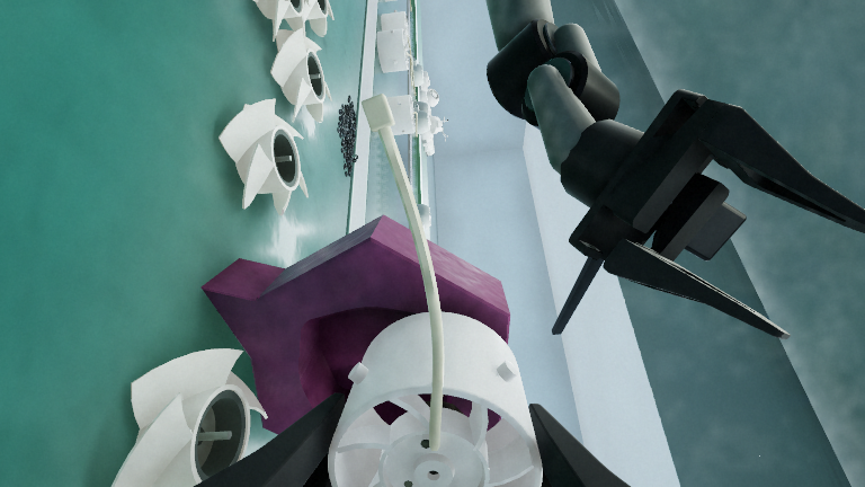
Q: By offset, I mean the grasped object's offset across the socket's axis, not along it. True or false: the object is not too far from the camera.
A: True
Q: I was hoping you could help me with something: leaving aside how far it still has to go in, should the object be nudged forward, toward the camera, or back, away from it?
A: back
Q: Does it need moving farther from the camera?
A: Yes.
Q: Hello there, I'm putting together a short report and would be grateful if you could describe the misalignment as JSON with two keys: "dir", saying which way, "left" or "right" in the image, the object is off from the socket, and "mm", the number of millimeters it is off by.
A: {"dir": "right", "mm": 20}
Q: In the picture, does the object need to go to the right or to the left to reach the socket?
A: It needs to go to the left.
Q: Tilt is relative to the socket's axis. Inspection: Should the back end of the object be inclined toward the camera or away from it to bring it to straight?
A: The back end should be inclined 2° away from the camera.
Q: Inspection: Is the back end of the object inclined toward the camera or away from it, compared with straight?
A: The back end is inclined 2° toward the camera.
